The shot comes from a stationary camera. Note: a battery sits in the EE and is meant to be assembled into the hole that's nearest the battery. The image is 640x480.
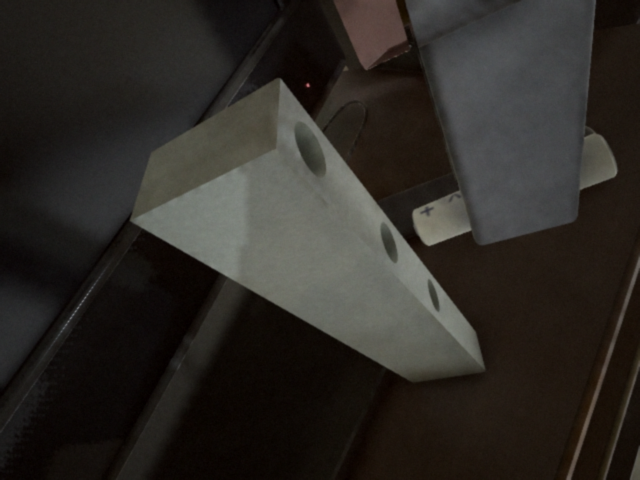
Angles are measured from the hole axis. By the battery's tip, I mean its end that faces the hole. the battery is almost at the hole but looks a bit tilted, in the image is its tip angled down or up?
its tip is angled down.
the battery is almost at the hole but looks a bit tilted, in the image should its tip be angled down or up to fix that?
its tip should be angled up.
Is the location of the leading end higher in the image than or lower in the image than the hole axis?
higher
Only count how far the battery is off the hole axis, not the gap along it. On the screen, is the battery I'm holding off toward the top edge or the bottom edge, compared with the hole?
top
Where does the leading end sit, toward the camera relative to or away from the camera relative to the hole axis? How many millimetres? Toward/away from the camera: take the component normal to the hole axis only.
toward, 1 mm
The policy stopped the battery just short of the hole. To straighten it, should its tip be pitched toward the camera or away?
Its tip should be pitched toward the camera.
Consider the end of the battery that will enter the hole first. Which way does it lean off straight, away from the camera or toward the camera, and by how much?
Away from the camera, 2°
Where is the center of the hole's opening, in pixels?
(389, 242)
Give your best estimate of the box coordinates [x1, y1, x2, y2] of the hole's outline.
[380, 222, 397, 263]
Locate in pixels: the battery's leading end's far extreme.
(420, 228)
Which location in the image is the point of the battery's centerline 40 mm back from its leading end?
(585, 162)
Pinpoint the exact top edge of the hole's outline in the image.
(382, 222)
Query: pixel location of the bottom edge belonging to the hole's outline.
(396, 263)
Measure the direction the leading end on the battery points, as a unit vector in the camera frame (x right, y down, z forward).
[-0.82, 0.36, 0.45]
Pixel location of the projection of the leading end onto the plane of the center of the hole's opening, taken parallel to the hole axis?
(387, 239)
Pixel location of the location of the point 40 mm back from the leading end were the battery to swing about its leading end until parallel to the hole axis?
(588, 174)
